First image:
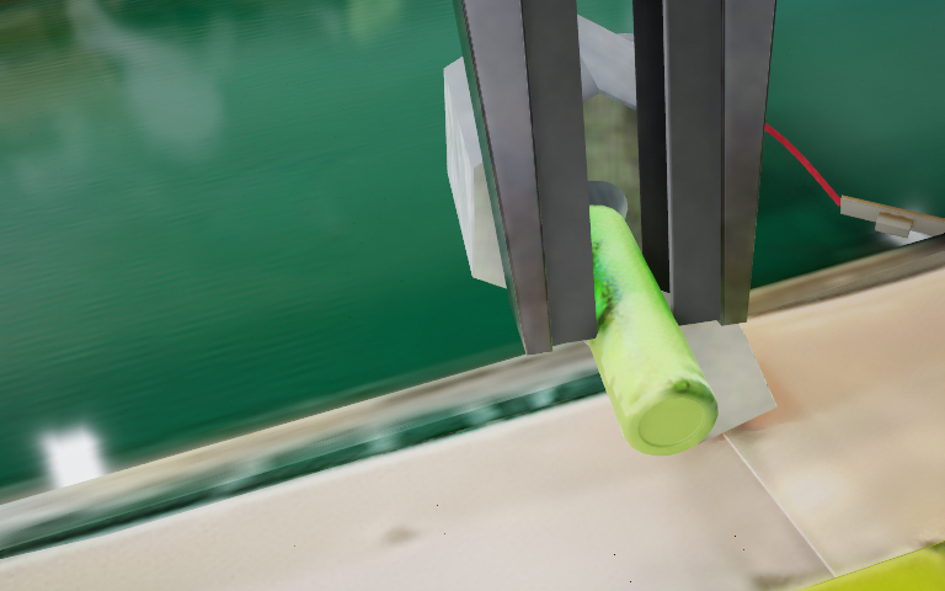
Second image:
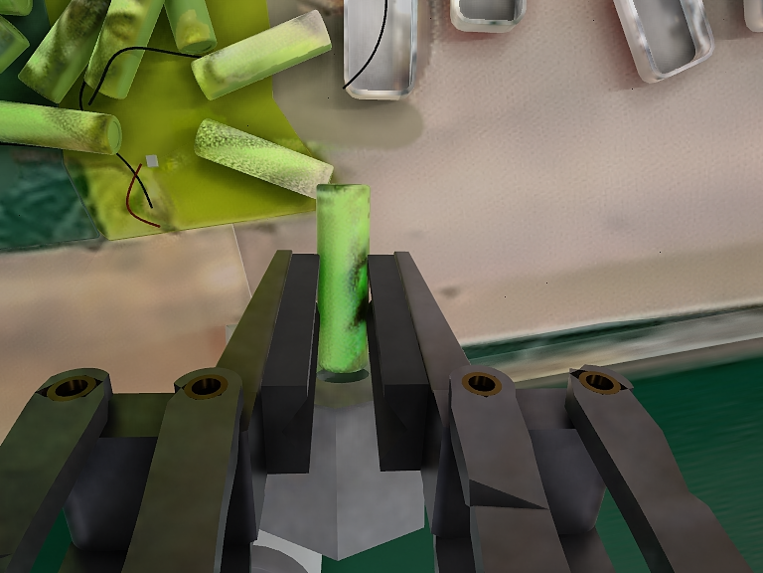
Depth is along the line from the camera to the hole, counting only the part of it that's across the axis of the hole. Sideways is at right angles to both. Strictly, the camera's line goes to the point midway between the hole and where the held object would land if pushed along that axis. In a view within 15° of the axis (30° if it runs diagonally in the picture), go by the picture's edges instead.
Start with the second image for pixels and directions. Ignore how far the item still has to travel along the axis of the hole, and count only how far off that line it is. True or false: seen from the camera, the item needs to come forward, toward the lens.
True
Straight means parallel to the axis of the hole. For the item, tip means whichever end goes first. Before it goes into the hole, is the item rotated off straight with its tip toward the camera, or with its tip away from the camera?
It's rotated with its tip away from the camera.
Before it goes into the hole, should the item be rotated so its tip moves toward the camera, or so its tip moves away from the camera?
It should be rotated so its tip moves toward the camera.
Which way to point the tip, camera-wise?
Toward the camera.
